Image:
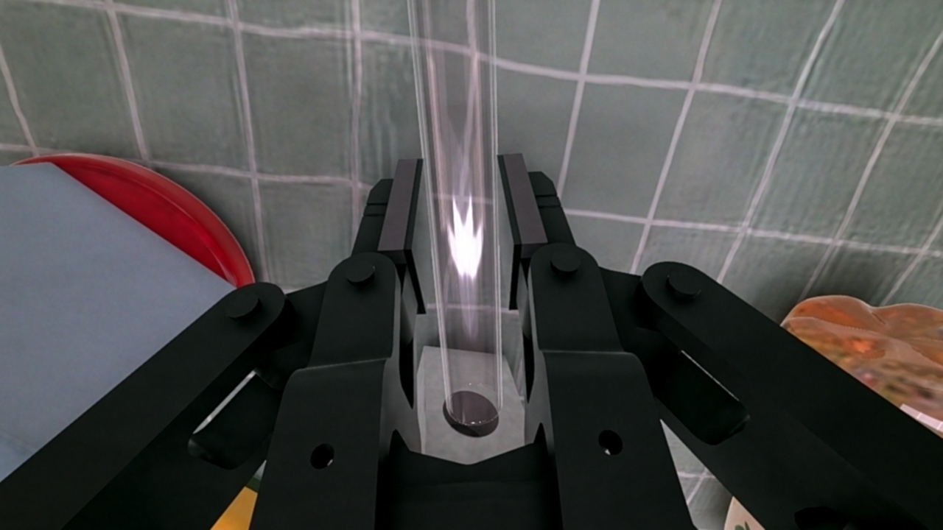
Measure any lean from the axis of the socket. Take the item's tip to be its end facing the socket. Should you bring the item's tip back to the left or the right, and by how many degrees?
The left, 17°
